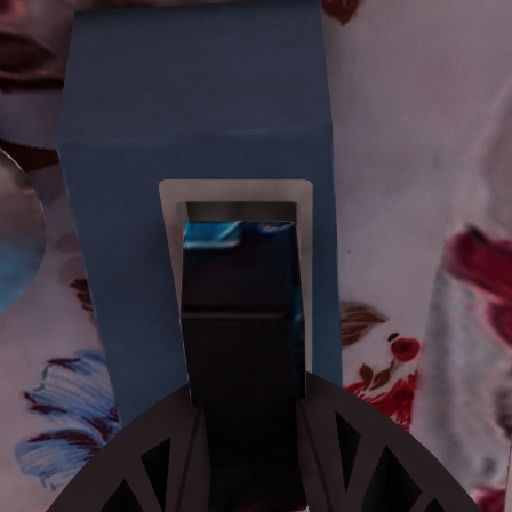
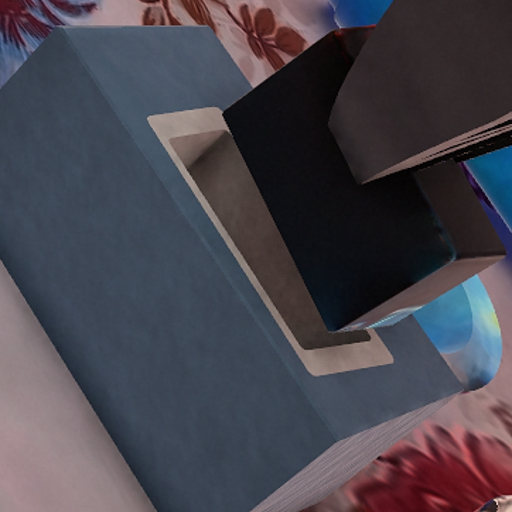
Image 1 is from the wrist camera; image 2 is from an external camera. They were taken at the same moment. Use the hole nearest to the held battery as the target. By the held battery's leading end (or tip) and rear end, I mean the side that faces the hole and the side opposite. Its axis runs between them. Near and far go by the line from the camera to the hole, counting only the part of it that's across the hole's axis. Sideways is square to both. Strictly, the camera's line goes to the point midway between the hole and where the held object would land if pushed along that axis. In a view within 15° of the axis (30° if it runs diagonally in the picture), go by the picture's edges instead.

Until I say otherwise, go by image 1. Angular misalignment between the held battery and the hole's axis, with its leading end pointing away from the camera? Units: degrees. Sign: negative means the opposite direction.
8.1
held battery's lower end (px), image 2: (300, 219)
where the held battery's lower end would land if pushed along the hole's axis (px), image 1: (249, 286)
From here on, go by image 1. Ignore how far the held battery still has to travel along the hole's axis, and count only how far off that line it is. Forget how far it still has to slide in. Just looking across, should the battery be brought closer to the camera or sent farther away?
farther away
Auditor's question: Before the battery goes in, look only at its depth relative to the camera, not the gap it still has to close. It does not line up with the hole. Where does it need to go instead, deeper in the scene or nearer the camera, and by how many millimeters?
Deeper in the scene, 1.7 mm
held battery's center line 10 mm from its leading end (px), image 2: (345, 190)
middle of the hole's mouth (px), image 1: (247, 293)
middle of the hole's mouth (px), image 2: (266, 238)
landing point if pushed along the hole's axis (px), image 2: (270, 247)
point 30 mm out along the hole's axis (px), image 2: (388, 127)
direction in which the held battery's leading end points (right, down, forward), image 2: [-0.70, 0.47, 0.54]
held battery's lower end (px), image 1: (249, 317)
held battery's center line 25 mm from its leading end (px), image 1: (252, 417)
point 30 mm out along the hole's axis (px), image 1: (250, 426)
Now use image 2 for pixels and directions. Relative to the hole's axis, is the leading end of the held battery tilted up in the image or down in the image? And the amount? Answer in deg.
up, 7.6°
